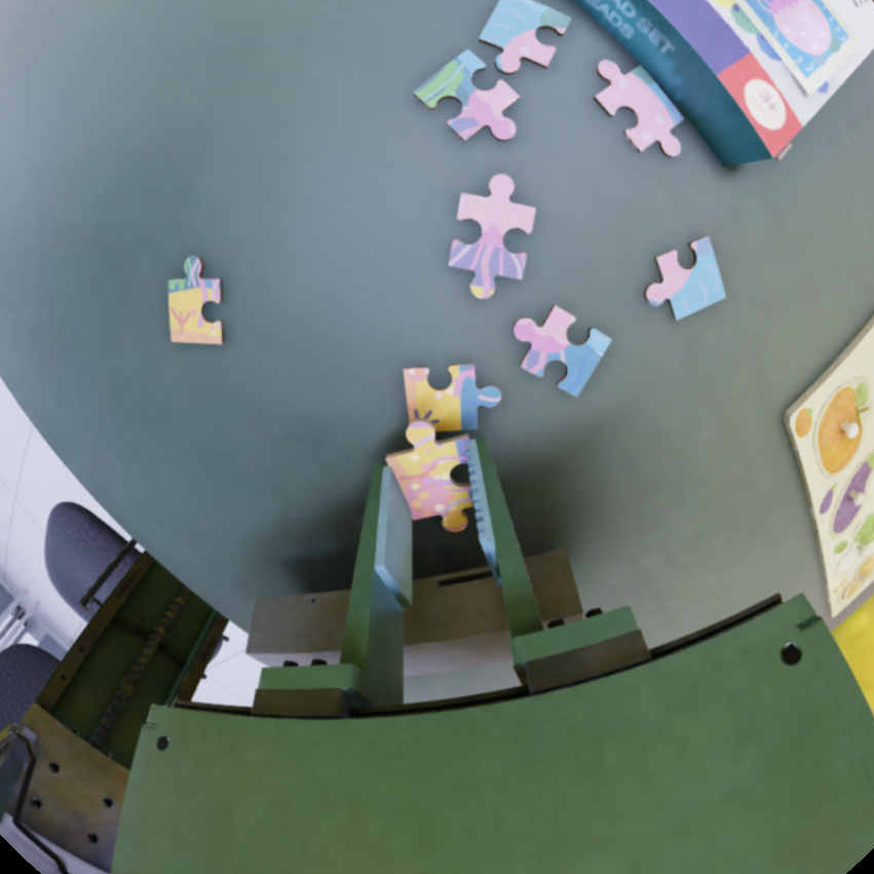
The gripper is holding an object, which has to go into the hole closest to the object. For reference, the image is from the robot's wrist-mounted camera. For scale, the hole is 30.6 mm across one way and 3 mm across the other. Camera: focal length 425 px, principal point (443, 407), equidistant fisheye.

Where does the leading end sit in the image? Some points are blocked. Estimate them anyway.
(458, 529)
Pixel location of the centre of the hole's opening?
(472, 577)
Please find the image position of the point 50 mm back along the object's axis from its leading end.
(417, 423)
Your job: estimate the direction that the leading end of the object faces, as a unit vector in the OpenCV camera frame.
[0.29, 0.86, 0.43]
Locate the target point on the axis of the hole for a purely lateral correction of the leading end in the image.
(459, 551)
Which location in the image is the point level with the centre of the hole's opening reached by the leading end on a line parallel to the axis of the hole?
(471, 557)
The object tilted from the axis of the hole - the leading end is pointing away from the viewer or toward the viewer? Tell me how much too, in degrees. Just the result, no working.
toward, 12.8°
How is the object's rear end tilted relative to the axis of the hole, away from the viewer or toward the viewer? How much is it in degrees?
away, 12.8°
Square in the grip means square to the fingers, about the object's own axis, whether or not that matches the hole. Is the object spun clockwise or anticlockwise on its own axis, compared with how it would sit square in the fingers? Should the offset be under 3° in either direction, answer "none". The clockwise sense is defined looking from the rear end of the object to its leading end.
none
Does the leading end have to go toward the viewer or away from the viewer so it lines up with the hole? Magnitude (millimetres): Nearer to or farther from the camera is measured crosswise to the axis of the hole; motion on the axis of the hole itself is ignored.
toward, 9.6 mm
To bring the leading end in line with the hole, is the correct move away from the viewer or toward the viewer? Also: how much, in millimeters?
toward, 9.6 mm
